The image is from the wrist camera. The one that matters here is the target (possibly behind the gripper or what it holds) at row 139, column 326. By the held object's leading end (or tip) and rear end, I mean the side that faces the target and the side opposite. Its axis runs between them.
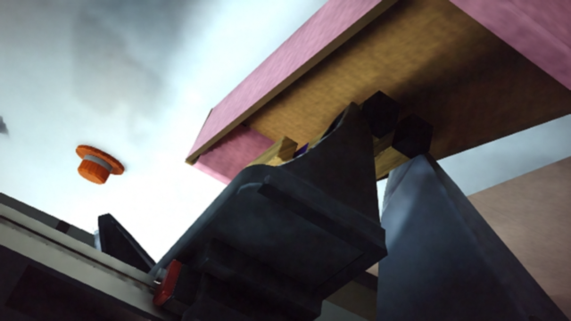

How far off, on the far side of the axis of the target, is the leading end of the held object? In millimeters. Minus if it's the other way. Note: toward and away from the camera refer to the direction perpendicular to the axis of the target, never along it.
2
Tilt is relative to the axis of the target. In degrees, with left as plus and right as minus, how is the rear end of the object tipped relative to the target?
-3°
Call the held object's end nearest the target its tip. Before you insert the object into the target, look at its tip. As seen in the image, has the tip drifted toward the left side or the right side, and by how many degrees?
The left side, 3 degrees
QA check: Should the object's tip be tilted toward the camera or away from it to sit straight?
The tip should be tilted 8° toward the camera.
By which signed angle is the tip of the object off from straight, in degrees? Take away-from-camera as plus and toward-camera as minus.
+8°
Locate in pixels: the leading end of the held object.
(316, 167)
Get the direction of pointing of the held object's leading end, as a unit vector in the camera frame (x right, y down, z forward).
[0.29, -0.80, 0.53]
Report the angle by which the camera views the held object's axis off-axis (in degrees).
58
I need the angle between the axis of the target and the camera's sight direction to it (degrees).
63
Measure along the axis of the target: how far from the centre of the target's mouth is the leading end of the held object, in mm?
10 mm
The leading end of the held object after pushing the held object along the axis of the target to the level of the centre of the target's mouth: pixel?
(326, 143)
